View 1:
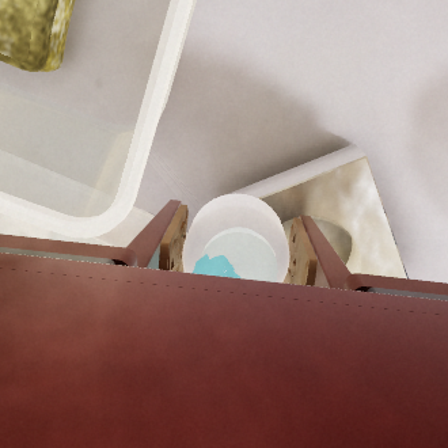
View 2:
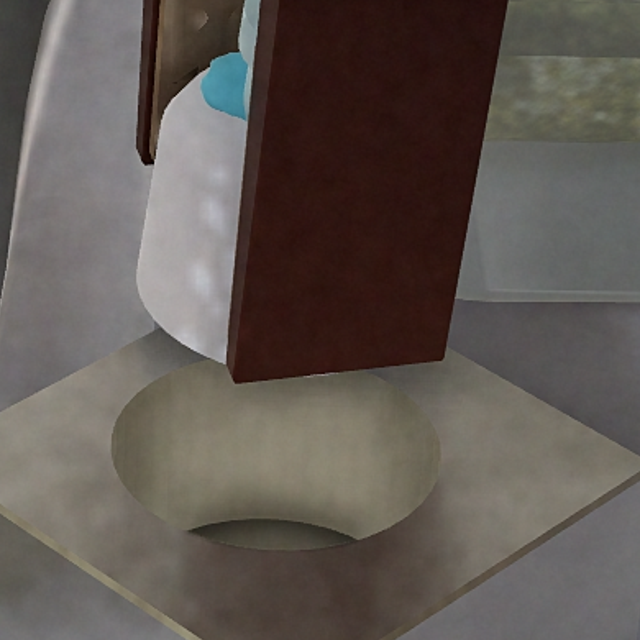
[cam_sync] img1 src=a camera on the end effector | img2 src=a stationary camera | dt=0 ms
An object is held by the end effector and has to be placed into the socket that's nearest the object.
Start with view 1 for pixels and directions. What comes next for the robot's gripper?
Tilt the object's back end 4° left and 5° farther from the camera, pivoting on its leading end. Shift the object 0.0241 m right and 0.0088 m farther from the camera. Then slide it straight in.
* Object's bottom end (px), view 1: (236, 241)
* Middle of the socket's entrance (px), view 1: (308, 266)
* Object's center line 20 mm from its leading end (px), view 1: (236, 257)
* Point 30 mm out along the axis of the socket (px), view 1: (314, 306)
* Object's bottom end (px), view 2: (273, 290)
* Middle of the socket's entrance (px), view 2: (276, 447)
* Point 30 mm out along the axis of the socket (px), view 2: (288, 209)
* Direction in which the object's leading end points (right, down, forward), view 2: [-0.15, 0.80, 0.58]
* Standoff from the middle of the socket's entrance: 0.0029 m
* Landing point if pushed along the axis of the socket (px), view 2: (272, 311)
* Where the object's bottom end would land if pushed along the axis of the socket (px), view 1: (237, 238)
